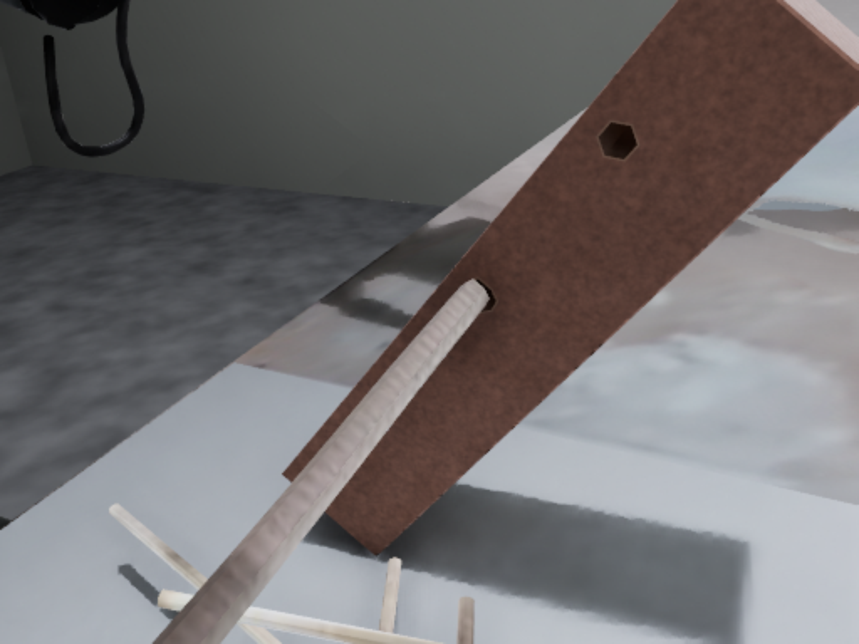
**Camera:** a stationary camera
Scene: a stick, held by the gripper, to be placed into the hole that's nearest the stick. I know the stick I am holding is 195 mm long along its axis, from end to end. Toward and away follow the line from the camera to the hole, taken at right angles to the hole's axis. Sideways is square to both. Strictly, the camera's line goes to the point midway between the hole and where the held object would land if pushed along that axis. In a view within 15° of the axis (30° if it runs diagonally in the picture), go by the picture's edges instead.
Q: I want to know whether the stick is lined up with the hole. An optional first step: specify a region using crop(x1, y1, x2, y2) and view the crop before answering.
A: crop(390, 220, 560, 390)
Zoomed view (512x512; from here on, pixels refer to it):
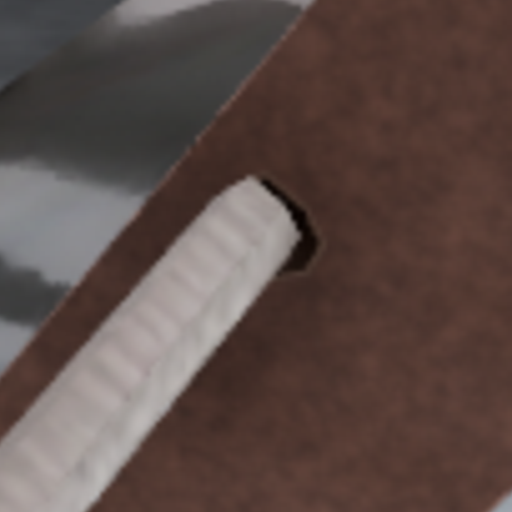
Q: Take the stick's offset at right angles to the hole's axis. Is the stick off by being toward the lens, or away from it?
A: Toward the lens, 2.9 mm.
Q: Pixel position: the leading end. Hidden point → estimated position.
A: [250, 228]
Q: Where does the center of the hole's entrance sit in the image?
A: [265, 235]
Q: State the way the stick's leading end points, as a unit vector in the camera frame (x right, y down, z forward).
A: [0.38, -0.42, 0.82]
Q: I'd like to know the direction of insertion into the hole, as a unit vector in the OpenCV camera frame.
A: [0.38, -0.42, 0.82]
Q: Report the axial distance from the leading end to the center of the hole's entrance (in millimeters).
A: 5.2 mm
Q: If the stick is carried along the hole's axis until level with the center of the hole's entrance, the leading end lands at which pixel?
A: [275, 199]
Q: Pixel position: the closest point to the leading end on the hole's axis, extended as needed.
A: [240, 265]
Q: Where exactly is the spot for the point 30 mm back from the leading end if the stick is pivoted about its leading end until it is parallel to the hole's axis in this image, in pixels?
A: [82, 429]
